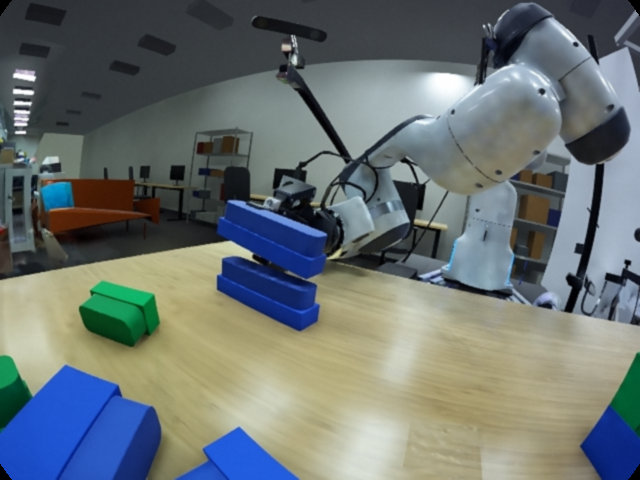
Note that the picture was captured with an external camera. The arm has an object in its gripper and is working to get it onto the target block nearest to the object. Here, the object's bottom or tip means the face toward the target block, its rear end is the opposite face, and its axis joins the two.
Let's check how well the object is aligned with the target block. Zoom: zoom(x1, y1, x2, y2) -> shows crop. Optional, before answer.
zoom(190, 160, 360, 330)
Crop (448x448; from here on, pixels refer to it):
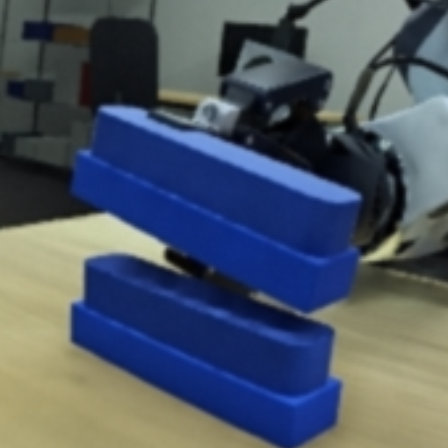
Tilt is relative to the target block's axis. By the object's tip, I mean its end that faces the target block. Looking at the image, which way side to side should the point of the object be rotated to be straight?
Right
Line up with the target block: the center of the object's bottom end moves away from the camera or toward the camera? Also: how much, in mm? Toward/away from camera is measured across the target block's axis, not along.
Can't tell exactly from this view: somewhere between 18.0 mm toward and 4.0 mm toward. A closer look or another angle would help.
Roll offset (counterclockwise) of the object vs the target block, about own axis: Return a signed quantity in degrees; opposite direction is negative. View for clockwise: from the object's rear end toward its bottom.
4
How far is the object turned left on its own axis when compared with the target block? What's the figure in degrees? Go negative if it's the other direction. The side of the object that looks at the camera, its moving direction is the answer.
-4
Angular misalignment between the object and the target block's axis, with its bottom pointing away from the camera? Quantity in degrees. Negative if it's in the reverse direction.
6
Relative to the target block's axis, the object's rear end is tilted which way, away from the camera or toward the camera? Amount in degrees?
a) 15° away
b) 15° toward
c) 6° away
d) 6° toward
d
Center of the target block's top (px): (196, 292)
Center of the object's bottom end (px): (197, 241)
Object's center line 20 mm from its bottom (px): (207, 194)
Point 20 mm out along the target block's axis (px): (200, 243)
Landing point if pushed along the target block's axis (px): (193, 287)
